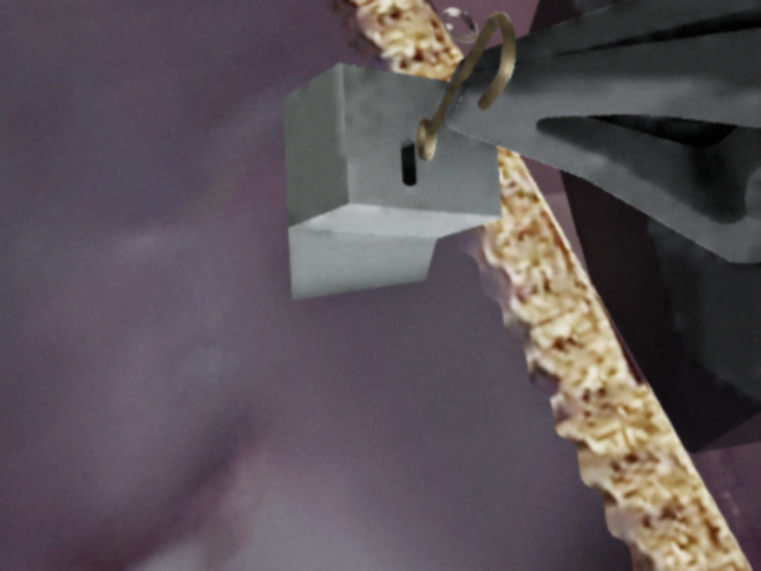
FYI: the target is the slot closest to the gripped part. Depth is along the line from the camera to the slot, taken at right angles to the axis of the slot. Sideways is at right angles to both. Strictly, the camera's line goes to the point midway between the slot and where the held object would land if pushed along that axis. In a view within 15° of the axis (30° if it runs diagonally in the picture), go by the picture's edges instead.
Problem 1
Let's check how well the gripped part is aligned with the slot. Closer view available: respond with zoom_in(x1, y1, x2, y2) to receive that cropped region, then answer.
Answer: zoom_in(300, 0, 550, 250)
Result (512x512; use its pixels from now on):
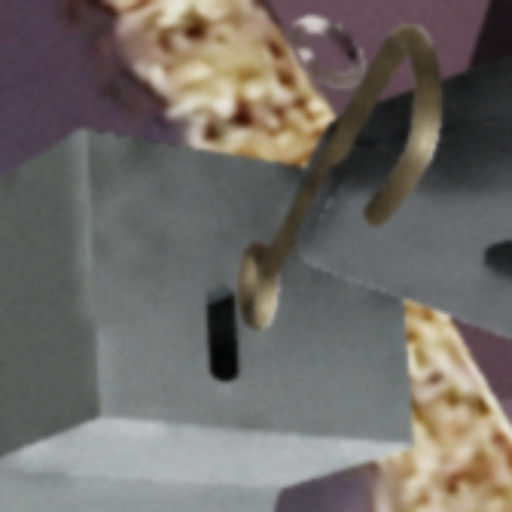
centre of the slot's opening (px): x=221, y=332
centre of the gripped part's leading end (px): x=245, y=304
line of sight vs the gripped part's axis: 29°
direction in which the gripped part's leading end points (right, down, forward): [-0.23, 0.29, 0.93]
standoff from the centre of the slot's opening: 7 mm
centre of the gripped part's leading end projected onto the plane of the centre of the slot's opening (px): x=207, y=321

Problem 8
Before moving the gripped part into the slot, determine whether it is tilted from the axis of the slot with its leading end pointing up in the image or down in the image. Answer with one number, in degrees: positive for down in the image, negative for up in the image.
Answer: 16

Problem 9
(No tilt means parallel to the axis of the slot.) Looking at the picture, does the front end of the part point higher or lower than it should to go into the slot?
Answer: lower

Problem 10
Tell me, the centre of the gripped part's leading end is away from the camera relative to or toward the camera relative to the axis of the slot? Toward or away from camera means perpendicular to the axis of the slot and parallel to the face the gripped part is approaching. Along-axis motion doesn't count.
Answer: toward

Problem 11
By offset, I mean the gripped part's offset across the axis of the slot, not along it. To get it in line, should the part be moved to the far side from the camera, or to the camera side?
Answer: To the far side from the camera, 1 mm.

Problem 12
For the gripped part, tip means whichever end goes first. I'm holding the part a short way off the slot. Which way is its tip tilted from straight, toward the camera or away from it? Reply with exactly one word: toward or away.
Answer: away
